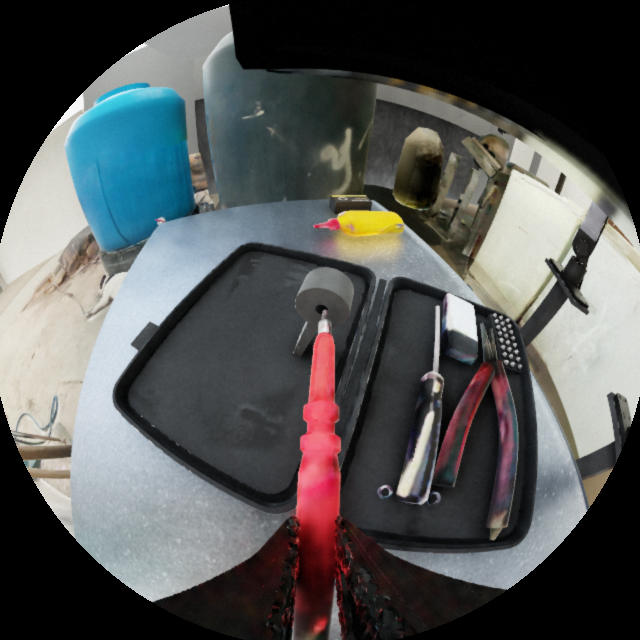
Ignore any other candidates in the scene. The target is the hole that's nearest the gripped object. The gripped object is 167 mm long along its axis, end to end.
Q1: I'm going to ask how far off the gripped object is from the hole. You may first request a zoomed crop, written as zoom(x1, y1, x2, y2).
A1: zoom(270, 250, 370, 350)
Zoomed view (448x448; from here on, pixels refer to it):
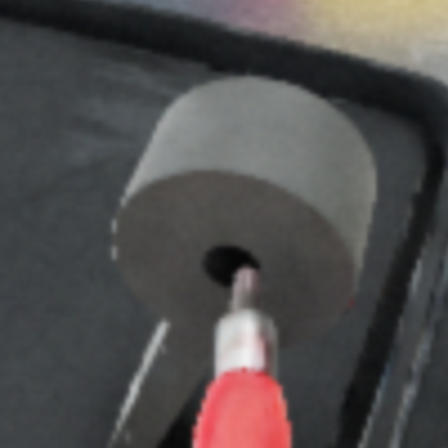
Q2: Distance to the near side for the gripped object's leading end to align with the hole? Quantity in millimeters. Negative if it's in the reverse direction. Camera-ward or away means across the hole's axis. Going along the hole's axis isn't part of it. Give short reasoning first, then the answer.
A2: Leading end at (248, 275), hole at (231, 267)
Gap along the axis ≈ 3.5 mm
Pushed straight in, it lands at (254, 255)
Its miss has a component of 18.1 px to the near side
Scale that way ≈ 5.53 px/mm
Offset = 18.1 / 5.53 = 3.3 mm
=> -3.3
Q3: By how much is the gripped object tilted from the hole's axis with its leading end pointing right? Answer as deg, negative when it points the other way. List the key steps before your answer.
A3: Leading end at (248, 275)
20 mm back along its center line: (243, 408)
If it were straight, that would be at (208, 403)
The difference has a component of 35.2 px right
At about 9.16 px/mm, that's 35.2 / 9.16 = 3.8 mm
Its tail end leans asin(3.8 / 20) = 11° that way, so its leading end points left
=> -11
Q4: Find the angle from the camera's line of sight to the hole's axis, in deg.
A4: 47°
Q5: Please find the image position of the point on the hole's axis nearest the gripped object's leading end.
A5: (225, 287)
